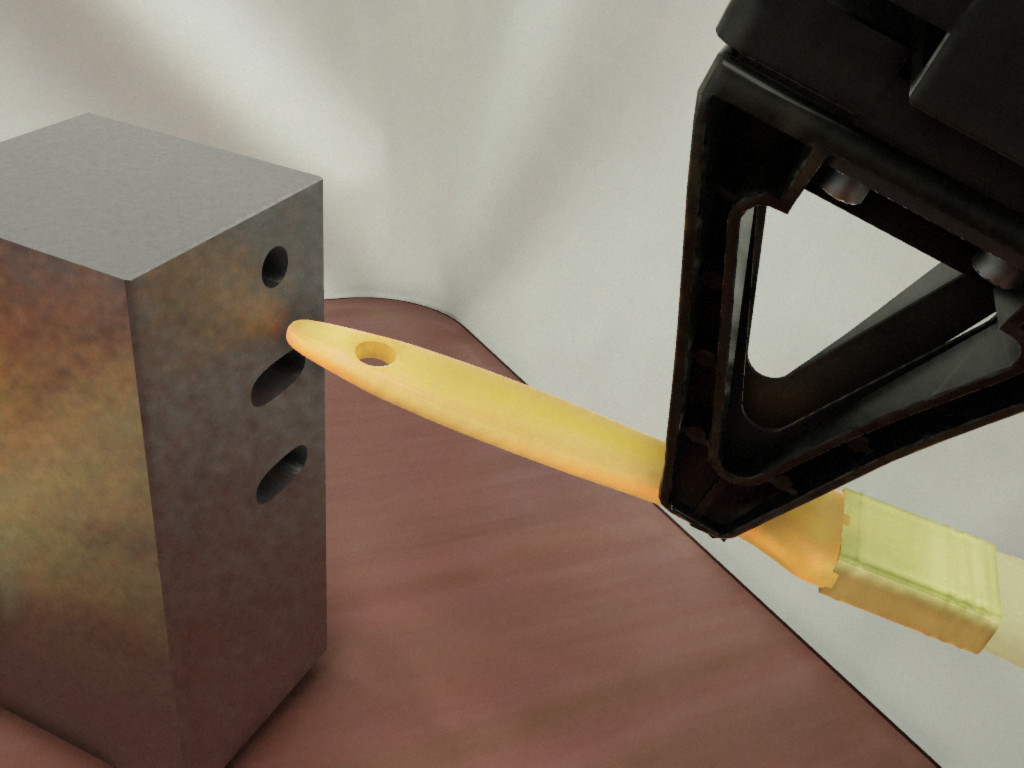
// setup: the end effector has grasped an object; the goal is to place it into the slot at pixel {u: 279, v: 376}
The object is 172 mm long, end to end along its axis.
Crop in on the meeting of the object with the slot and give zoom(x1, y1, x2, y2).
zoom(150, 130, 600, 580)
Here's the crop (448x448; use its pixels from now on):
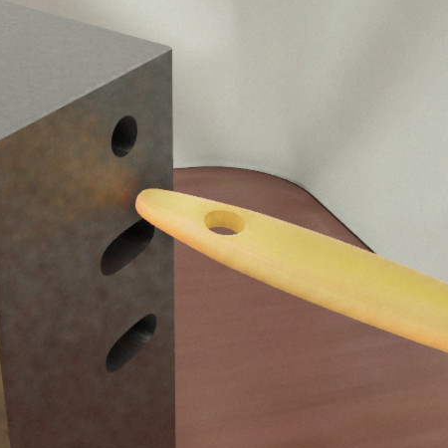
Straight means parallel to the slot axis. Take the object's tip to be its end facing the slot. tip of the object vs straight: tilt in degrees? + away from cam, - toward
-12°
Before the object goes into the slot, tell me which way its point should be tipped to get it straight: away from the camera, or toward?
Away
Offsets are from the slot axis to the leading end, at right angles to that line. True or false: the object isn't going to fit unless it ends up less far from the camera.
False
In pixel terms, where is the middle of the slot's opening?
(128, 245)
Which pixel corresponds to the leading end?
(137, 198)
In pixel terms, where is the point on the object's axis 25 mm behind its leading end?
(261, 246)
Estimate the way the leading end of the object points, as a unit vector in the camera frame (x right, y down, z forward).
[-0.93, -0.35, 0.13]
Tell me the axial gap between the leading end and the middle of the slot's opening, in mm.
1.8
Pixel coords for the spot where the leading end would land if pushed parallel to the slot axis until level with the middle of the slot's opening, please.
(129, 195)
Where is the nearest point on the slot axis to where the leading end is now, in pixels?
(136, 248)
